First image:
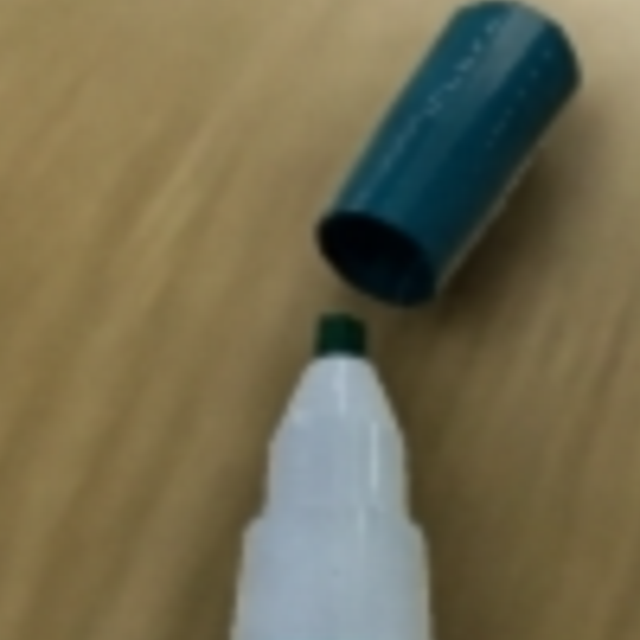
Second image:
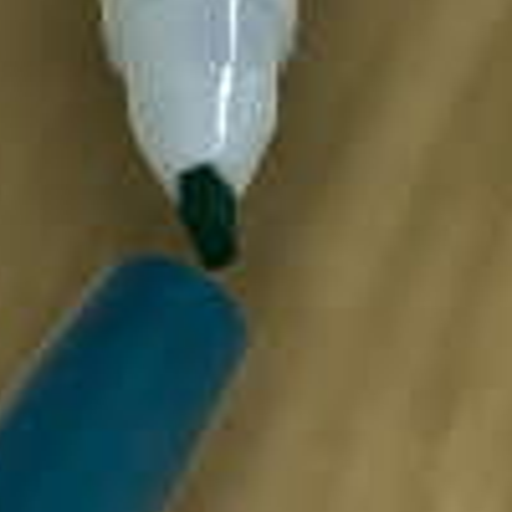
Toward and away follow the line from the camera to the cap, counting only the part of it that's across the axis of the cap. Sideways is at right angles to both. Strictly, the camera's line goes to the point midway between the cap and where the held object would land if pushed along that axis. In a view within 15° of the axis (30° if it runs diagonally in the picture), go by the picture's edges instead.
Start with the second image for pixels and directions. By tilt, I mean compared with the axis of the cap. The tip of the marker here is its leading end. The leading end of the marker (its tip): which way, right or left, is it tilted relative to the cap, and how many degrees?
Right, 24.5°
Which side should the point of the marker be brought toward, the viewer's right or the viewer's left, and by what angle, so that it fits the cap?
The viewer's left, 24.5°
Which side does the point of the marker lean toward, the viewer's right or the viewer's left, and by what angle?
The viewer's right, 24.5°
